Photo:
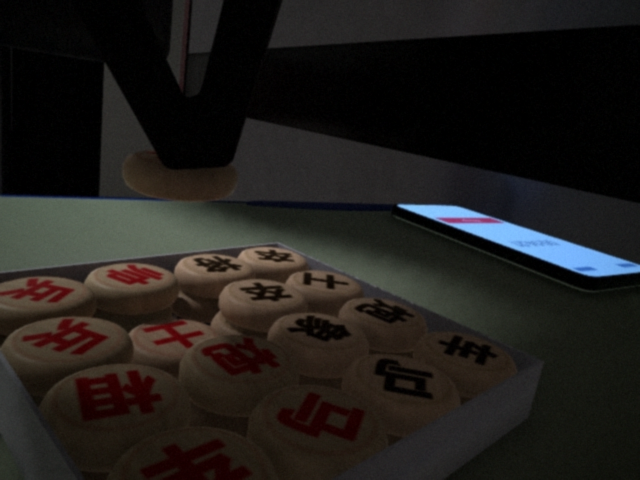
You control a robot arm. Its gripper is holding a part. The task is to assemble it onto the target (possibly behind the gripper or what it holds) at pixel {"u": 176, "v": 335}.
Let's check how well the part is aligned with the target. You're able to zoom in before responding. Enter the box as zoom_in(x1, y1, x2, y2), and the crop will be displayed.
zoom_in(0, 90, 340, 430)
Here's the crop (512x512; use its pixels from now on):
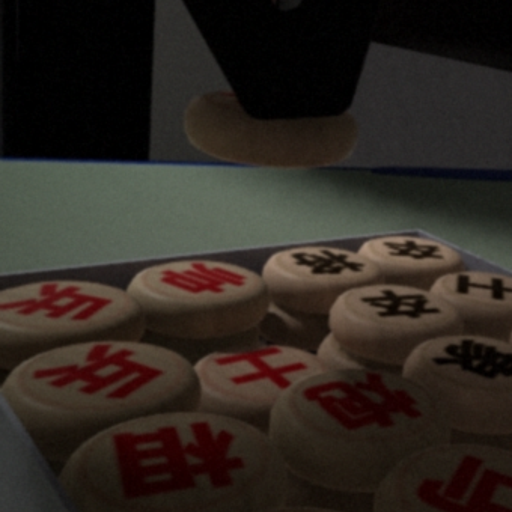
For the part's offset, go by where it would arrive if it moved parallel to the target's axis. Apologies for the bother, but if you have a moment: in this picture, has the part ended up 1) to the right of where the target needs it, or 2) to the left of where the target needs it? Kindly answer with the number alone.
2
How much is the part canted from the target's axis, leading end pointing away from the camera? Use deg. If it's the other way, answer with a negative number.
1
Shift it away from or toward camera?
Away
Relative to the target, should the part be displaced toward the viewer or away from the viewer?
Away from the viewer
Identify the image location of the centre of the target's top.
[265, 369]
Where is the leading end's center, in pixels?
[271, 152]
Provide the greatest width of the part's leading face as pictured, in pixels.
162
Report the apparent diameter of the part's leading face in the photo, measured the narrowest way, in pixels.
34
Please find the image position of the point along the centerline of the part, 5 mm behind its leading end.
[273, 121]
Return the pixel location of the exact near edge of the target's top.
[263, 404]
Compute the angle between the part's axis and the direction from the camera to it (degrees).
78
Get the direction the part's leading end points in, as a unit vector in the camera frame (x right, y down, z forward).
[-0.14, 0.95, 0.27]
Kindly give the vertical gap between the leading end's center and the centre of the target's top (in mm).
39.6
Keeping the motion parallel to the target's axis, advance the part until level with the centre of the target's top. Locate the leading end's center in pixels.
[254, 375]
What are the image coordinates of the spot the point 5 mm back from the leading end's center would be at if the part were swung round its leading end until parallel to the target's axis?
[274, 121]
